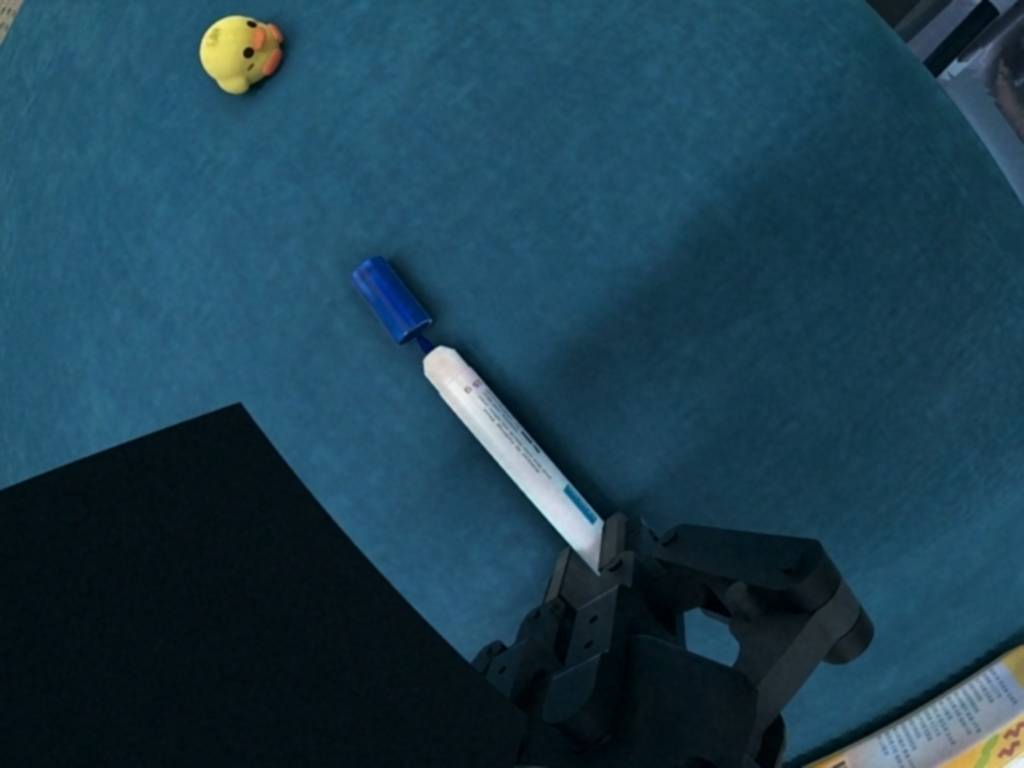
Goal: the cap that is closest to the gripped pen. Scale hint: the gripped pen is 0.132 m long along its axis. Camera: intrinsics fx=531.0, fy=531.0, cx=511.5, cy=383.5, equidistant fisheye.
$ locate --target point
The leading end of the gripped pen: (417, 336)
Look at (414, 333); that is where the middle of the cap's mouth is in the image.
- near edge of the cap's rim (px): (412, 330)
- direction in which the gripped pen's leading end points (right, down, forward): [-0.65, -0.76, 0.02]
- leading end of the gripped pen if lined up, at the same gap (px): (417, 337)
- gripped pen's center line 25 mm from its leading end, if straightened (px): (461, 393)
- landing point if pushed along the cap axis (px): (414, 331)
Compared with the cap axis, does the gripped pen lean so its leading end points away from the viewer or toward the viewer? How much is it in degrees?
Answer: 1 deg away
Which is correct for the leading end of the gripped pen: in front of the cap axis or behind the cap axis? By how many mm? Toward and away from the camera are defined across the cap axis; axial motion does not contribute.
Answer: 1.9 mm in front
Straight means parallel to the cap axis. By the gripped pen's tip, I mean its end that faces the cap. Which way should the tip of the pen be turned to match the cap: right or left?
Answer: Right
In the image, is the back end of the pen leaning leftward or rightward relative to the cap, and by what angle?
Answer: Rightward, 3°
